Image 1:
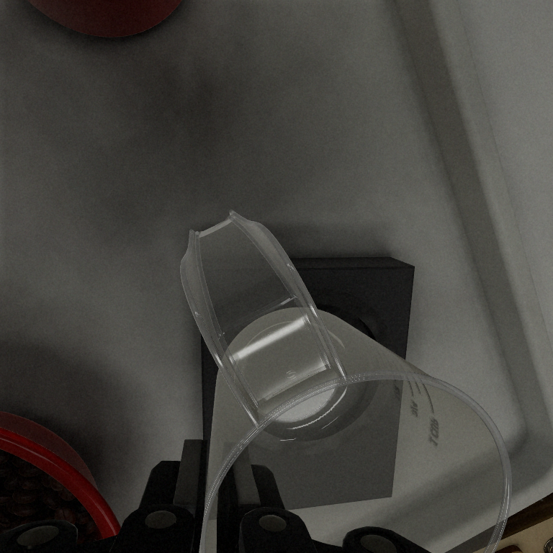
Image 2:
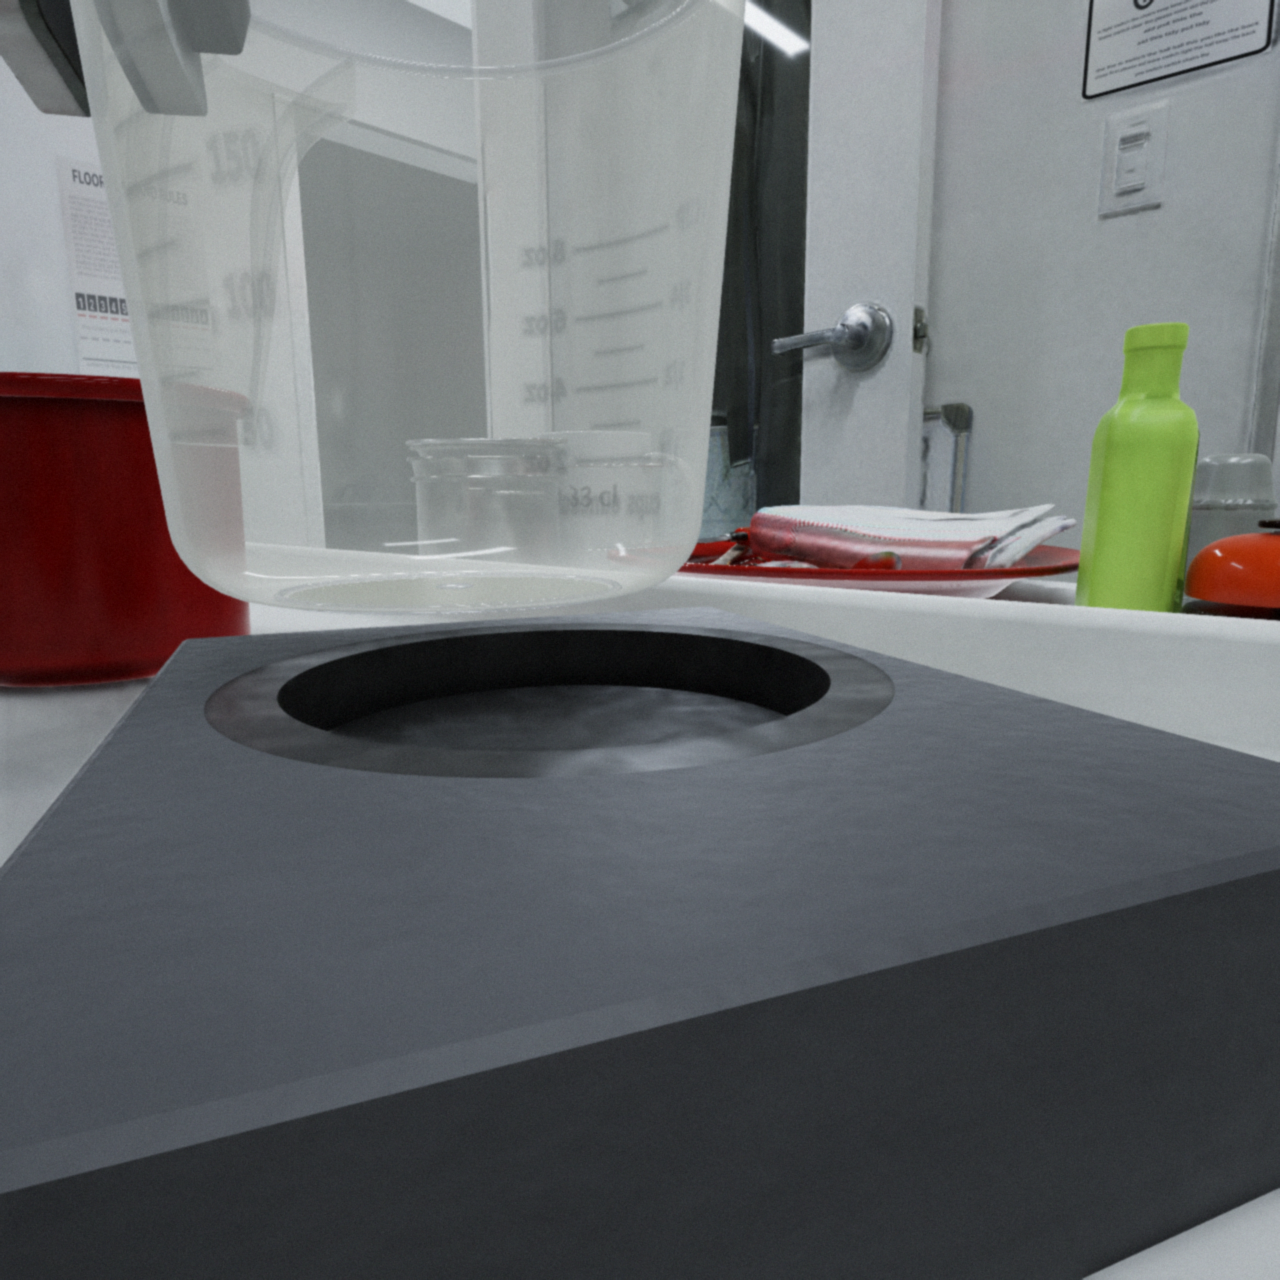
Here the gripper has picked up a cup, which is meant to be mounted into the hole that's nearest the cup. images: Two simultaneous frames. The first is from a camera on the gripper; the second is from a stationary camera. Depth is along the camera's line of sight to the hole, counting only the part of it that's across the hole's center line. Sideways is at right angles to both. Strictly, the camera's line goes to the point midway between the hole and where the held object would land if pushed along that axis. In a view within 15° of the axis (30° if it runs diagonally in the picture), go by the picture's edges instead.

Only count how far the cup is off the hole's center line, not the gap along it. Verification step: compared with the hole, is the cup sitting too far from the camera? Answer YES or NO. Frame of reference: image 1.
NO
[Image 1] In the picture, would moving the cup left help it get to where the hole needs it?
No
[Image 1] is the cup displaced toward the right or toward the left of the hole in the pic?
toward the left
